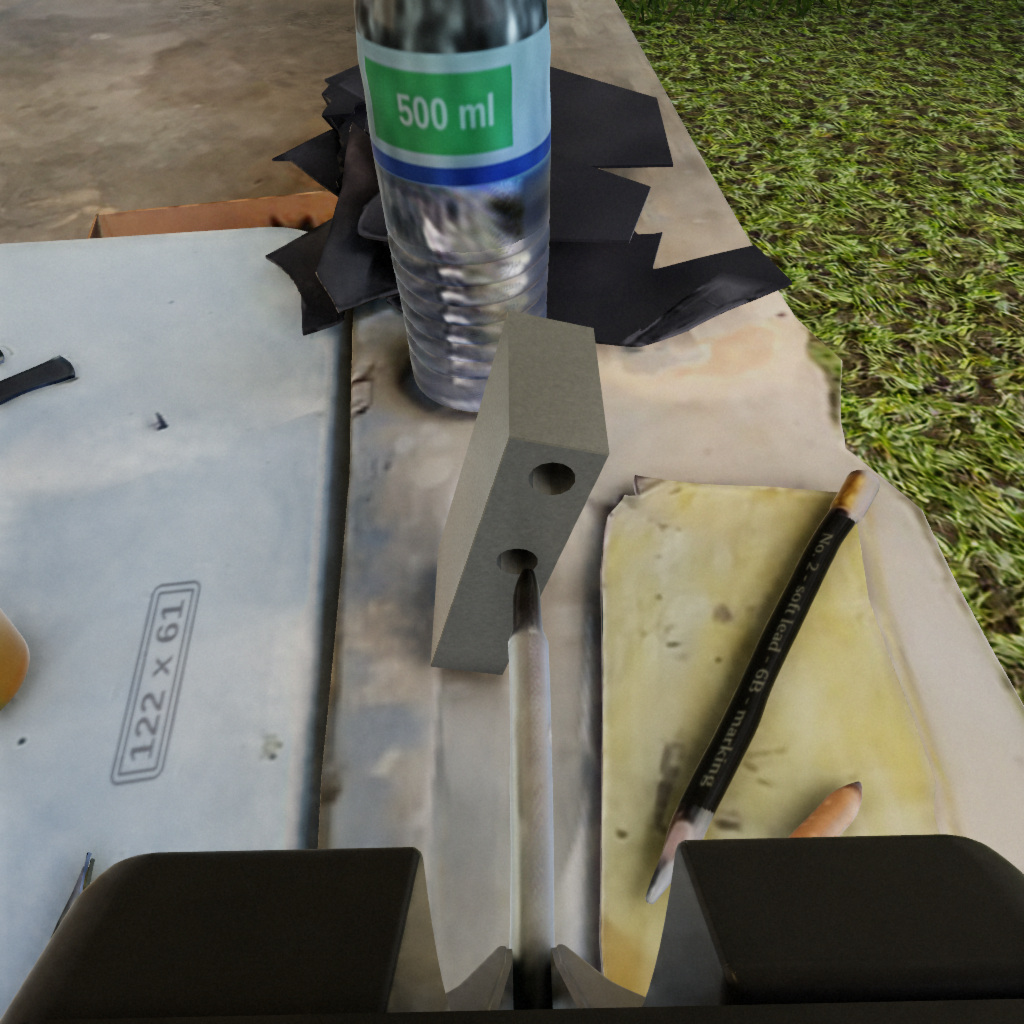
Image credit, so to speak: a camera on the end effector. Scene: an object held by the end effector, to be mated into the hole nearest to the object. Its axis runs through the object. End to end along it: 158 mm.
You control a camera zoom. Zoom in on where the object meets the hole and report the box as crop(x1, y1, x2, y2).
crop(410, 510, 610, 710)
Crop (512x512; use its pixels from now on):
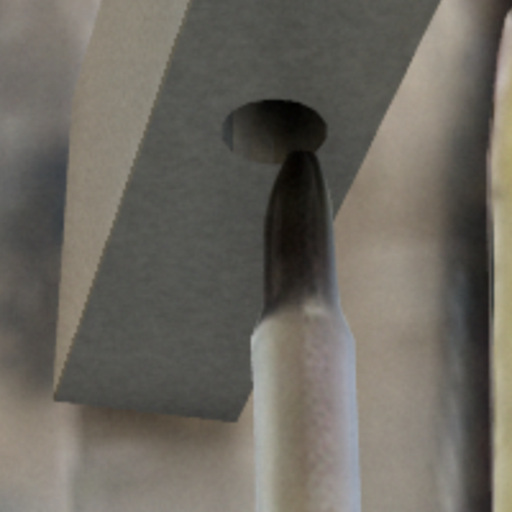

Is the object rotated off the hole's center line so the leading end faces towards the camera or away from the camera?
Away

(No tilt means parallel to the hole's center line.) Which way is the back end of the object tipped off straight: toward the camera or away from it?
The back end is tipped toward the camera.

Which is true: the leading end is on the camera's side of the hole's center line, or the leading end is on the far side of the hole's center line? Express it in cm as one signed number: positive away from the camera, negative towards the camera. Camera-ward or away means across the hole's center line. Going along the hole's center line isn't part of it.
0.22

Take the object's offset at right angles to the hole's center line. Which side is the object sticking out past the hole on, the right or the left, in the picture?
right

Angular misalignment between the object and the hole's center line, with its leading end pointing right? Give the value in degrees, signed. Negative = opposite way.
1
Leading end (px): [301, 157]
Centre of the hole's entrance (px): [273, 132]
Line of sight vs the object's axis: 50 degrees
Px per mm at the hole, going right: 9.6
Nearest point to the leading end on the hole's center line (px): [273, 146]
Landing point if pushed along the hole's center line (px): [301, 144]
